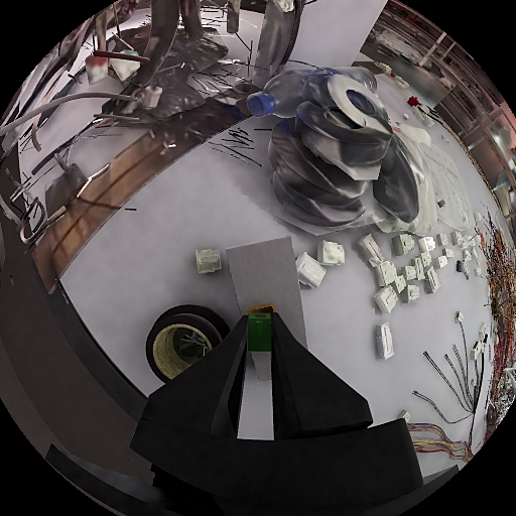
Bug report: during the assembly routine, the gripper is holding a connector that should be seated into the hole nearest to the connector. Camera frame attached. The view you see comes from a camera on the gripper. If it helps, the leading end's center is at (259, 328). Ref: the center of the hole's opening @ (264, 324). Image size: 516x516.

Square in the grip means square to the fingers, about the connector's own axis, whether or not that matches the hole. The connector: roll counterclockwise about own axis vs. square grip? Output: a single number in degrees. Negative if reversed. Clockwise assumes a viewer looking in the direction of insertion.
1.3

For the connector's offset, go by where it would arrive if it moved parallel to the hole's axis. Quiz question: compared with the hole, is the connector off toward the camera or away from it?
Away from it

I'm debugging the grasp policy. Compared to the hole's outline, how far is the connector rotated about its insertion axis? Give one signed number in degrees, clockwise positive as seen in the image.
11.5°

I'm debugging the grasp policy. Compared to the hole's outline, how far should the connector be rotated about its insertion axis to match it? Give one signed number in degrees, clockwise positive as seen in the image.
-11.5°
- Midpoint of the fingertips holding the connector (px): (260, 321)
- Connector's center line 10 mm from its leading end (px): (259, 336)
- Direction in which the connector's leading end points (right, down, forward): [0.03, -0.14, 0.99]
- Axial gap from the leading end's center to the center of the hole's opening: 1.1 mm
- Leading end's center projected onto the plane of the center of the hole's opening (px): (259, 327)
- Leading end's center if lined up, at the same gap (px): (264, 325)
